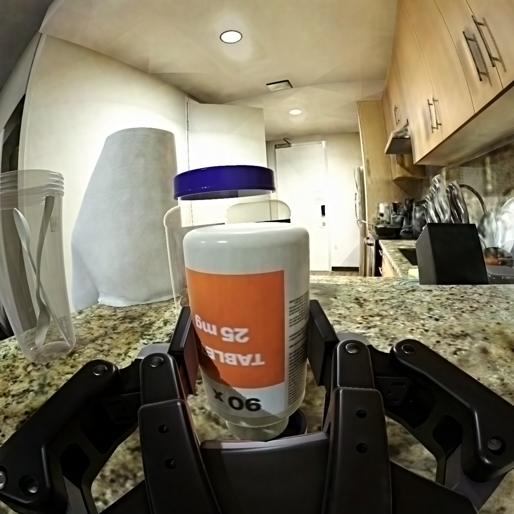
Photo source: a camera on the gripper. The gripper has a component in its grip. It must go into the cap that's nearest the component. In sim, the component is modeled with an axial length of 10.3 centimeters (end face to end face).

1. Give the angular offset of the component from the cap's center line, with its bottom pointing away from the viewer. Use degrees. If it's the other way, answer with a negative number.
+2
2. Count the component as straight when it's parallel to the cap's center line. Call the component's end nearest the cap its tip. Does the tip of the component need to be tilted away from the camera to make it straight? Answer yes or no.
no
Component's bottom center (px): [257, 418]
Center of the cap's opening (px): [271, 422]
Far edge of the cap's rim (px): [269, 402]
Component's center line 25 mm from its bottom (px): [255, 385]
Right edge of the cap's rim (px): [302, 418]
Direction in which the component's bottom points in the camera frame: [0.05, 0.98, 0.20]
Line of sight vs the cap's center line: 43 degrees
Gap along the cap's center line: 4.2 mm
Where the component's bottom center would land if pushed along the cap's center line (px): [257, 422]
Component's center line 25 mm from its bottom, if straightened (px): [254, 384]
